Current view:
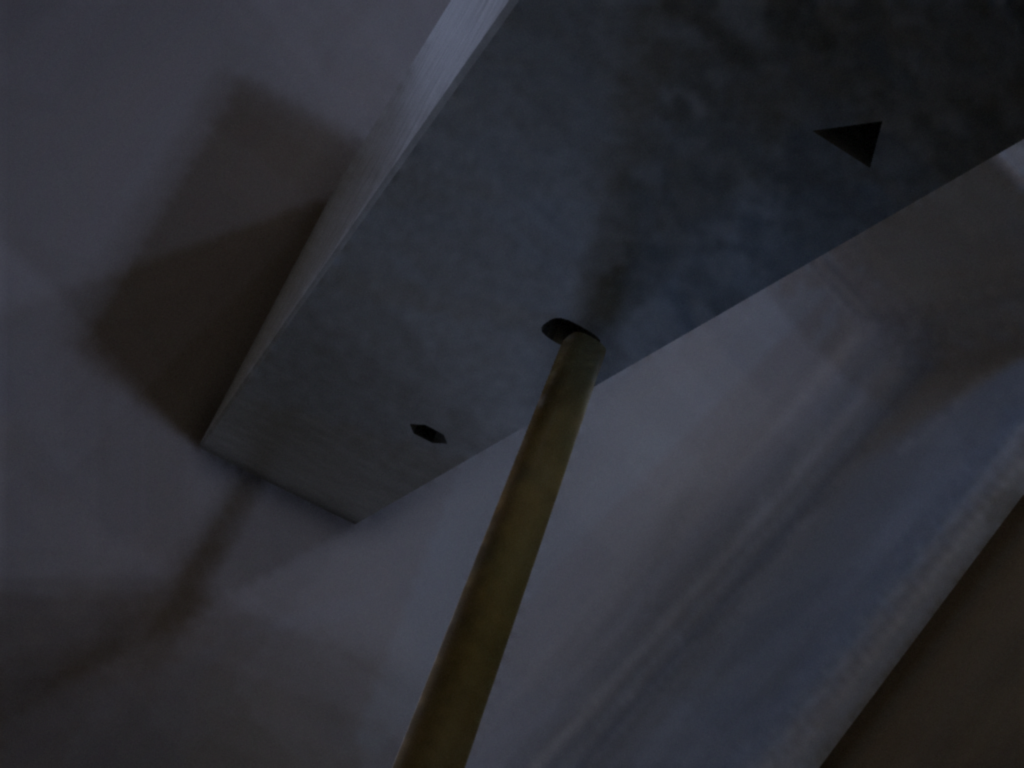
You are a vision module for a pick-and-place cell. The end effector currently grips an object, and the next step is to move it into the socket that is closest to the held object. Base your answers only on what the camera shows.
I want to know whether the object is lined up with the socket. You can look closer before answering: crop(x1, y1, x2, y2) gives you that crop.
crop(380, 290, 690, 600)
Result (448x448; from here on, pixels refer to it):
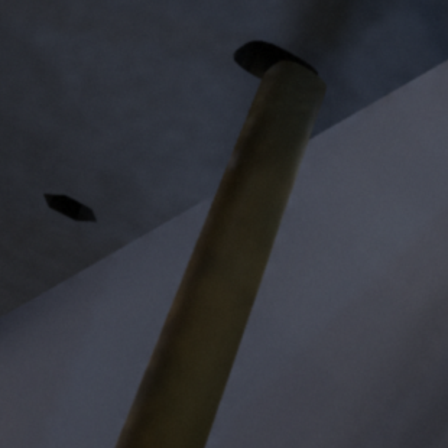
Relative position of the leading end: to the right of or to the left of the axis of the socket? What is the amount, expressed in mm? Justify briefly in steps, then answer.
Leading end at [294, 83], socket at [275, 66]
Gap along the axis ≈ 1.8 mm
Pushed straight in, it lands at [303, 60]
Its miss has a component of 23.6 px to the right
Scale that way ≈ 14.62 px/mm
Offset = 23.6 / 14.62 = 1.6 mm
Answer: 1.6 mm right
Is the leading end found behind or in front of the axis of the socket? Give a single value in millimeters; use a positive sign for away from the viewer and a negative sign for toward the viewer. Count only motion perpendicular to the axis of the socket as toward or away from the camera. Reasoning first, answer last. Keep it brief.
Leading end at [294, 83], socket at [275, 66]
Gap along the axis ≈ 1.8 mm
Pushed straight in, it lands at [303, 60]
Its miss has a component of 15.8 px toward the viewer
Scale that way ≈ 6.54 px/mm
Offset = 15.8 / 6.54 = 2.4 mm
Answer: -2.4
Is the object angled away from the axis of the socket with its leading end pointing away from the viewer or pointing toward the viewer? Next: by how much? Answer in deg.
12 degrees away
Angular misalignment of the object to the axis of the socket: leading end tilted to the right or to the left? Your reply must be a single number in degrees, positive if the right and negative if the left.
-1
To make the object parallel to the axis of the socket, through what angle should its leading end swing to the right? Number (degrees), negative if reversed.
1
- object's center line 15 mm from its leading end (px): [228, 260]
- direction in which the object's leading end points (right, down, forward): [0.31, -0.76, 0.58]
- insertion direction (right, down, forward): [0.36, -0.85, 0.39]
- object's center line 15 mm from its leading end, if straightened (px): [216, 279]
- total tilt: 12 degrees
